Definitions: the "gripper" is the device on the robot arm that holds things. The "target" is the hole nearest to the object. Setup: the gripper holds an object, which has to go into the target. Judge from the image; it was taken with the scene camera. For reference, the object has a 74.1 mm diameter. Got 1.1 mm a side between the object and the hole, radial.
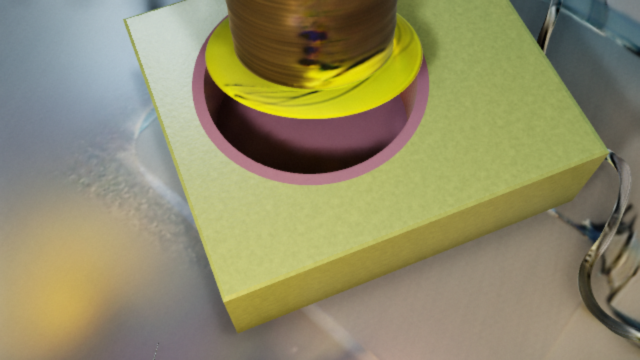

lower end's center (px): [314, 50]
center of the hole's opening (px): [310, 78]
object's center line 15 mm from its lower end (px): [313, 12]
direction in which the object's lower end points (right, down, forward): [0.01, 0.71, 0.71]
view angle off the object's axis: 55.5°
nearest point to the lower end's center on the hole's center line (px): [309, 57]
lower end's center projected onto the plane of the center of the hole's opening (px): [314, 71]
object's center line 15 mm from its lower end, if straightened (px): [313, 22]
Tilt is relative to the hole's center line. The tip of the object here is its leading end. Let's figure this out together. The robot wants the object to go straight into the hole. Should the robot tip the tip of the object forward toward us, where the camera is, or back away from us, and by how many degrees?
Back away from us, 19.4 degrees.
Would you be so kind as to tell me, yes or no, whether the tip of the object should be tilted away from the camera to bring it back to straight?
Yes
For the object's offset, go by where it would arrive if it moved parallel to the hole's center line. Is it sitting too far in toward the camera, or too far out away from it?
Too far out away from it
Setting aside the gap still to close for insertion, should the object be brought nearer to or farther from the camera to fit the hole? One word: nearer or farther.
nearer
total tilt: 19.4°
